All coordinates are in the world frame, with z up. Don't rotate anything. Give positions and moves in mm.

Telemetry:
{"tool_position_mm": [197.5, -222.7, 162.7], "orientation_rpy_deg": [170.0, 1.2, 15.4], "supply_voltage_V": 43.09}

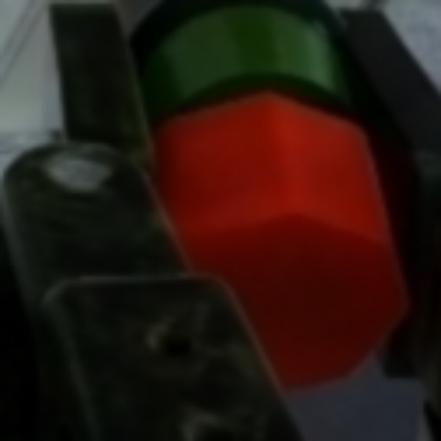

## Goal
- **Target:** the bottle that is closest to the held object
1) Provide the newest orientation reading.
[170.0, 1.2, 15.4]
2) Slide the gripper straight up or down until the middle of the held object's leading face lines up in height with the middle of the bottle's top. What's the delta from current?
[0.0, 0.0, -4.1]
